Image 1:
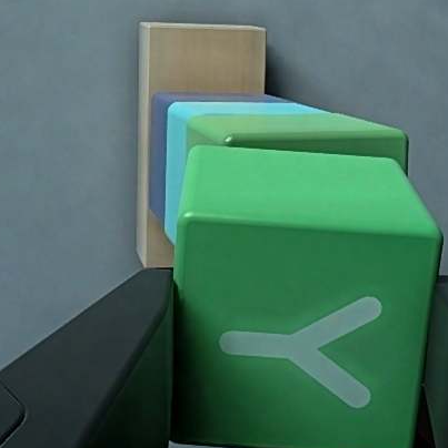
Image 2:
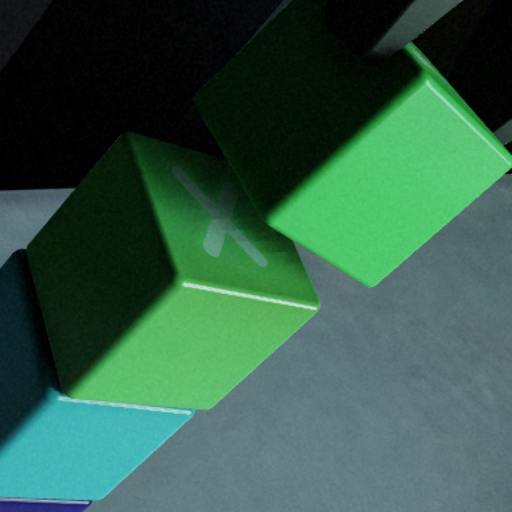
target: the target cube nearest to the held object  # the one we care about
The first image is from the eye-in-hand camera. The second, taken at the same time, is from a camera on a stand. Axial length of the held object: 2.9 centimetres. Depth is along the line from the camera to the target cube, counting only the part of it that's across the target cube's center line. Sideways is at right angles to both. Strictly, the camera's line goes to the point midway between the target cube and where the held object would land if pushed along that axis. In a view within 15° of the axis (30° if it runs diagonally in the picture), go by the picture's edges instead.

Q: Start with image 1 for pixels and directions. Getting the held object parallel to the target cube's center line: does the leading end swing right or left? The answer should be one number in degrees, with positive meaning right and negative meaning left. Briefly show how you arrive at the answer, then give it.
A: Leading end at (285, 248)
20 mm back along its center line: (294, 307)
If it were straight, that would be at (333, 286)
The difference has a component of 36.8 px left
At about 7.88 px/mm, that's 36.8 / 7.88 = 4.7 mm
Its back end leans asin(4.7 / 20) = 14° that way, so its leading end points right
So: -14
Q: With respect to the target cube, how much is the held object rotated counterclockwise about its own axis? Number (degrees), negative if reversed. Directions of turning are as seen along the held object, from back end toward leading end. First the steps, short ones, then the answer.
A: Across its leading end, its midline runs from (182, 240) to (387, 255)
Matched to the target cube, that would run from (182, 245) to (388, 250)
So it's rolled about 3° clockwise
So: -3
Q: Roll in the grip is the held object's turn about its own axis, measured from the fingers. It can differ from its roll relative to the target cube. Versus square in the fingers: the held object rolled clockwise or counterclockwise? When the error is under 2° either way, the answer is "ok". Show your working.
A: Across its leading end, its midline runs from (182, 240) to (387, 255)
Square in the fingers, that would run from (182, 245) to (388, 250)
So it's rolled about 3° clockwise
So: Clockwise
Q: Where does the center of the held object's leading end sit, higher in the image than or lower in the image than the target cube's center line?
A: Lower
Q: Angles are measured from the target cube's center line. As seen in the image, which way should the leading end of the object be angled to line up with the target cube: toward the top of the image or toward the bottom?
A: bottom
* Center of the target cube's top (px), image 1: (317, 228)
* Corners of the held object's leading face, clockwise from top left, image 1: (188, 141), (400, 156), (375, 348), (176, 333)
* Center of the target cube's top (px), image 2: (225, 217)
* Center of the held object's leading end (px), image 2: (280, 195)
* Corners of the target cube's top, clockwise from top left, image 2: (121, 124), (263, 166), (327, 309), (177, 282)
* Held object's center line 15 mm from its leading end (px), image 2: (353, 128)
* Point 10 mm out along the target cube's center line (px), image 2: (266, 174)
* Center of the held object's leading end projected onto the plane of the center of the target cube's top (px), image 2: (255, 219)
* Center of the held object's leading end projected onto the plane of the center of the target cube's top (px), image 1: (273, 238)
